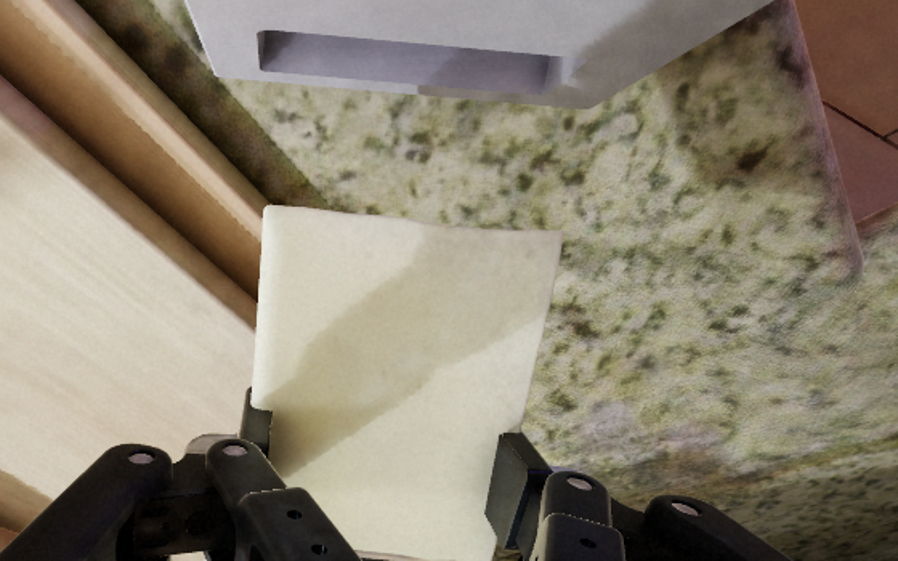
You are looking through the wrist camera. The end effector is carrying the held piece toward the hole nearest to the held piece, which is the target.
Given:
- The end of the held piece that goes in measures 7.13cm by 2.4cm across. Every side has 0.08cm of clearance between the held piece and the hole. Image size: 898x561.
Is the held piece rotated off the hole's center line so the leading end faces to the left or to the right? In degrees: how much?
Left, 0.3°

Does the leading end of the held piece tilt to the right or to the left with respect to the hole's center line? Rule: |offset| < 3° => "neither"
neither

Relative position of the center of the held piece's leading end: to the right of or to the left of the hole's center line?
Right

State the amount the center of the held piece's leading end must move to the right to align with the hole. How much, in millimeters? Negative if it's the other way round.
-4

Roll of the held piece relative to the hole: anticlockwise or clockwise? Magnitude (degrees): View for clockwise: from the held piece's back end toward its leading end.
Clockwise, 0.9°
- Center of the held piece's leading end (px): (405, 220)
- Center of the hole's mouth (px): (410, 64)
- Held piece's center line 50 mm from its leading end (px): (378, 415)
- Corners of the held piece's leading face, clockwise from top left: (264, 203), (567, 229), (527, 235), (267, 213)
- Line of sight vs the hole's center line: 71.5°
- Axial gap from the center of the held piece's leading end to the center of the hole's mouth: 34 mm
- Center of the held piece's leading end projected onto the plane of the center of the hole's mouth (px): (428, 64)
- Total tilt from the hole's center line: 0.9°
